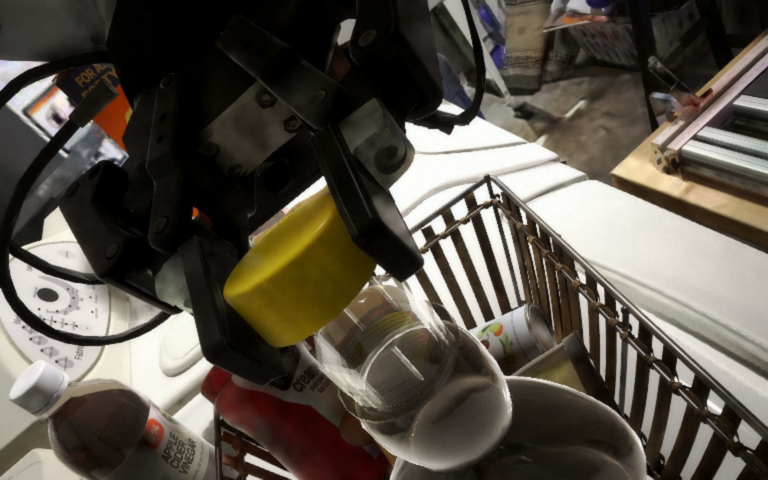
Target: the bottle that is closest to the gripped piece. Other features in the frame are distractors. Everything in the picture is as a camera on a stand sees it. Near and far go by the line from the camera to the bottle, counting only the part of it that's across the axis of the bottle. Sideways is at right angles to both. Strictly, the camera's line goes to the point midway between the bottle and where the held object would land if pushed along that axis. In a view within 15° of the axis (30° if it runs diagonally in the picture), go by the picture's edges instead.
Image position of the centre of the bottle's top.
[362, 321]
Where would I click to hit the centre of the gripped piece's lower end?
[323, 292]
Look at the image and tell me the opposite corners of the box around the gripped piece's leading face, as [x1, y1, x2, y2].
[267, 241, 381, 347]
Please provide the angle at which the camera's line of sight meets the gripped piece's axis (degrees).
70.6
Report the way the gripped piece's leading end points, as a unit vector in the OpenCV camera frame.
[0.61, 0.72, 0.33]
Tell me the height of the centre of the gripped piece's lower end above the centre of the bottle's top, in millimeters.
9
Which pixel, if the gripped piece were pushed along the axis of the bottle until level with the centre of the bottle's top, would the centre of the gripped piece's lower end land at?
[344, 314]
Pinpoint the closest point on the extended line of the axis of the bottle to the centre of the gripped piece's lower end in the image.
[341, 298]
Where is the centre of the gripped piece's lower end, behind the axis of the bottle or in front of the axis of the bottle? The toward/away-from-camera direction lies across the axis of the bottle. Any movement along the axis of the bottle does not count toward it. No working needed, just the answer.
Behind
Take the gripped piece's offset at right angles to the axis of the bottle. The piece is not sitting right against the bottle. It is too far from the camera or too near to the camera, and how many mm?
Too far from the camera, by 7 mm.
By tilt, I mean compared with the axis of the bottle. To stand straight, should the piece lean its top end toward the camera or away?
toward
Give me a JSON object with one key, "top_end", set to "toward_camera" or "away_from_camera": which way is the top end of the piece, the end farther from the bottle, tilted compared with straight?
{"top_end": "away_from_camera"}
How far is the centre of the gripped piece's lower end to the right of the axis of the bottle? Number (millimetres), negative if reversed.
-2
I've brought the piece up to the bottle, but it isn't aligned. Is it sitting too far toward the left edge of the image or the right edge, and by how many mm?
The left edge, 2 mm
